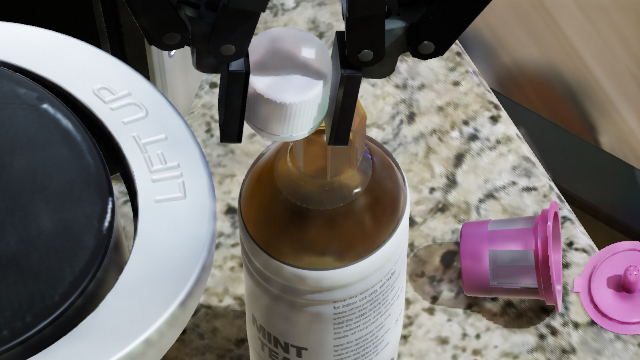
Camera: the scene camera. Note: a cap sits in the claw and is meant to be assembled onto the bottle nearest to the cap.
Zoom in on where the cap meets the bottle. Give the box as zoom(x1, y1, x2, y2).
zoom(180, 0, 480, 300)
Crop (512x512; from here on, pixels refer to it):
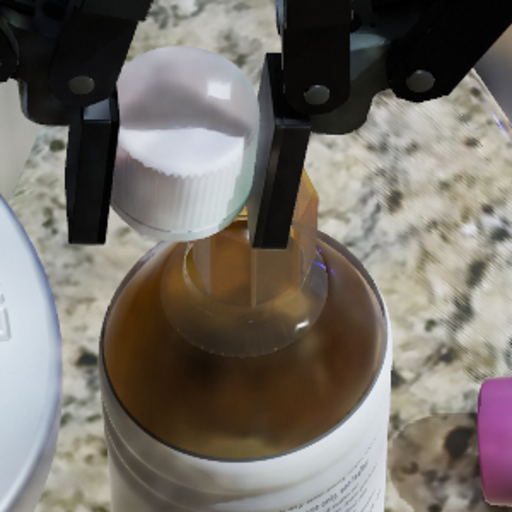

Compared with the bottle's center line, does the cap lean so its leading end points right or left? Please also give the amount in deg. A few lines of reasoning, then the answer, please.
Leading end at (176, 176)
20 mm back along its center line: (181, 120)
If it were straight, that would be at (174, 113)
The difference has a component of 6.4 px right
At about 5.16 px/mm, that's 6.4 / 5.16 = 1.2 mm
Its top leans asin(1.2 / 20) = 3° that way, so its leading end points left
=> 3° left

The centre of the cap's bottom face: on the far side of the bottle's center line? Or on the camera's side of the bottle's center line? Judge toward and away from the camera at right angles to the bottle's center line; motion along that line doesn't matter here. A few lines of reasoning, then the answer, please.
Leading end at (176, 176), bottle at (255, 194)
Gap along the axis ≈ 10.0 mm
Pushed straight on, it lands at (177, 206)
Its miss has a component of 10.1 px towards the camera
Scale that way ≈ 3.92 px/mm
Offset = 10.1 / 3.92 = 2.6 mm
=> camera's side

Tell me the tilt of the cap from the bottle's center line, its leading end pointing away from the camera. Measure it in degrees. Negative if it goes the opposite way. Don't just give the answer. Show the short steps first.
If it were straight, the cap would be seen about 38° from end-on
It's seen about 32° from end-on
Its top leans 38 - 32 = 6° towards the camera, so its leading end points away from the camera
=> 6
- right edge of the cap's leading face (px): (253, 177)
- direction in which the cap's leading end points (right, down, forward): [-0.06, 0.49, 0.87]
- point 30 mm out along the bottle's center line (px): (255, 101)
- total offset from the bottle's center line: 16.0 mm
